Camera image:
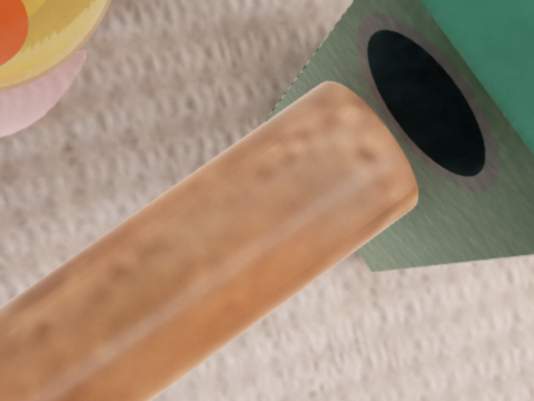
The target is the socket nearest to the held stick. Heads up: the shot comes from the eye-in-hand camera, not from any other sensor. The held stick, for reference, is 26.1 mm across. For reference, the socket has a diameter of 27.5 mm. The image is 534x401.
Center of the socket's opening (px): (423, 104)
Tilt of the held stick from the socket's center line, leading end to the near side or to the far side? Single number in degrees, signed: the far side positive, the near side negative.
-1
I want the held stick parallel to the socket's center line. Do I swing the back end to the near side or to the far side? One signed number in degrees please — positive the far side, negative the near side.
-1
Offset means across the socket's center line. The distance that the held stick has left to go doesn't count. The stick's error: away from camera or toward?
Away from the camera.
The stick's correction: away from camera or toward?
Toward the camera.
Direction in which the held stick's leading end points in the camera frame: [0.81, -0.57, 0.13]
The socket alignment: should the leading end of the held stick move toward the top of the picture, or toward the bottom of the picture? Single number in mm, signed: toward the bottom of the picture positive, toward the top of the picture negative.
-0.1
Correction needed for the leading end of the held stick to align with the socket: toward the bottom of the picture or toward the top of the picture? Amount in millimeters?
0.1 mm up
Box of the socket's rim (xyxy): [367, 29, 485, 176]
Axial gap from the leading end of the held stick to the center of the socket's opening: 7.3 mm
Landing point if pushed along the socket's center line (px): (403, 119)
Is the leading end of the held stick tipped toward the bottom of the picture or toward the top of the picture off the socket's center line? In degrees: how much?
0 degrees
